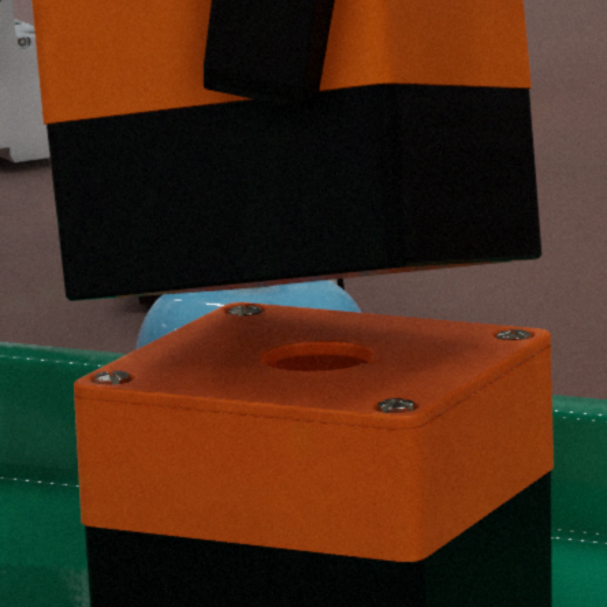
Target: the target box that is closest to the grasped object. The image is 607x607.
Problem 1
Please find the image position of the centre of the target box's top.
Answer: [317, 355]

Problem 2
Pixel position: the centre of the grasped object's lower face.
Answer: [309, 279]

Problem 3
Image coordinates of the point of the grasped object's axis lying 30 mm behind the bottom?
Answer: [295, 133]

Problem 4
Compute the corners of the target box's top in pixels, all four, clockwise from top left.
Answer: [64, 384], [230, 299], [558, 328], [414, 418]

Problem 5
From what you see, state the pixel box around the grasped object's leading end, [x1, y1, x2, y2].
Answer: [59, 258, 547, 301]

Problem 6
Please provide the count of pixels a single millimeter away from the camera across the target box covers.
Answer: 1.3

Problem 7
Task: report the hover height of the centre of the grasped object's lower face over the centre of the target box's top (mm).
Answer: 17.0 mm

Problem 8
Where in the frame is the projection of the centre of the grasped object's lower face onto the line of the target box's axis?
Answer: [313, 275]

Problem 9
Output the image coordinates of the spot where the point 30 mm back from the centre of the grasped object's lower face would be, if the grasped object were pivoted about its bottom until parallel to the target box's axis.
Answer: [303, 136]

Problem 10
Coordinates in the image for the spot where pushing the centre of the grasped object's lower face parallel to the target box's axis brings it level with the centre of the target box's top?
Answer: [312, 359]

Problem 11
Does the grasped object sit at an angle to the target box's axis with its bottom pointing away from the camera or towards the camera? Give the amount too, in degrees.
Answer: towards, 15°

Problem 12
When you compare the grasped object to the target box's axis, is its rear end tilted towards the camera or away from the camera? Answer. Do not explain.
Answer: away

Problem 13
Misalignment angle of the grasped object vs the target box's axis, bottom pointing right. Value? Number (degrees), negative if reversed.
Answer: 3

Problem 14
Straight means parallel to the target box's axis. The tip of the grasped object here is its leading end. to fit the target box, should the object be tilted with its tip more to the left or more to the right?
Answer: left

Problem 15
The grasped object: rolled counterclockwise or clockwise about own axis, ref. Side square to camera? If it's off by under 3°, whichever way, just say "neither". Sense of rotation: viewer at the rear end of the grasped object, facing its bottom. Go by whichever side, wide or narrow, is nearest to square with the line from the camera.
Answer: clockwise

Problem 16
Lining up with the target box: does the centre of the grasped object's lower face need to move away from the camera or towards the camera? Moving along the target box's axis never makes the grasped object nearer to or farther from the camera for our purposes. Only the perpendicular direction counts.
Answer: away

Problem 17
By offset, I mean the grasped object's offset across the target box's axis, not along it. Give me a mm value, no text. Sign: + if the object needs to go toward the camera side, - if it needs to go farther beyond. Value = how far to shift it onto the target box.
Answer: -3.0
